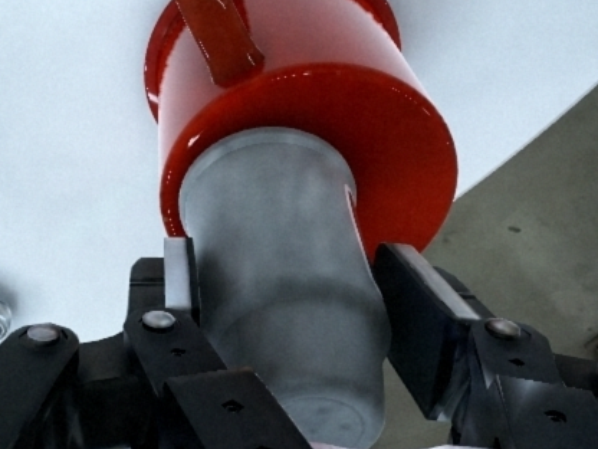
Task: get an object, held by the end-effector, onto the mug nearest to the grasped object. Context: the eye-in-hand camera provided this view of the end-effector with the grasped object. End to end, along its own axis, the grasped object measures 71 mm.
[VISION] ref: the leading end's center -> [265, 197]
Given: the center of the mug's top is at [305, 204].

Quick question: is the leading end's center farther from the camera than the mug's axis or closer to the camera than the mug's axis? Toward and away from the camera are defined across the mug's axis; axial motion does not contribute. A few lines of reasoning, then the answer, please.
Leading end at [265, 197], mug at [305, 204]
Gap along the axis ≈ 1.4 mm
Pushed straight on, it lands at [264, 194]
Its miss has a component of 18.3 px closer to the camera
Scale that way ≈ 3.0 px/mm
Offset = 18.3 / 3.0 = 6.1 mm
So: Closer

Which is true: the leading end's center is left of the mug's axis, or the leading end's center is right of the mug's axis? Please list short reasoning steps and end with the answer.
Leading end at [265, 197], mug at [305, 204]
Gap along the axis ≈ 1.4 mm
Pushed straight on, it lands at [264, 194]
Its miss has a component of 37.7 px left
Scale that way ≈ 3.83 px/mm
Offset = 37.7 / 3.83 = 9.8 mm
So: Left

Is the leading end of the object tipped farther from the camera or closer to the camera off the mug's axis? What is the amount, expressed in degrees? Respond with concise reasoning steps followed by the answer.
If it were straight, the object would be seen about 37° from end-on
It's seen about 38° from end-on
Its tail end leans 38 - 37 = 1° farther from the camera, so its leading end points closer to the camera
So: Closer, 1°

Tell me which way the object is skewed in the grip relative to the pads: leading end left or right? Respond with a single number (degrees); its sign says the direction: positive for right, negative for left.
1
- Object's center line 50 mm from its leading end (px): [292, 343]
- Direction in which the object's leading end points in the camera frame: [0.03, -0.58, 0.81]
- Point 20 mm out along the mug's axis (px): [318, 253]
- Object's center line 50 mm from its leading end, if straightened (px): [292, 341]
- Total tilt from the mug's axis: 1°
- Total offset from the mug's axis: 11.6 mm
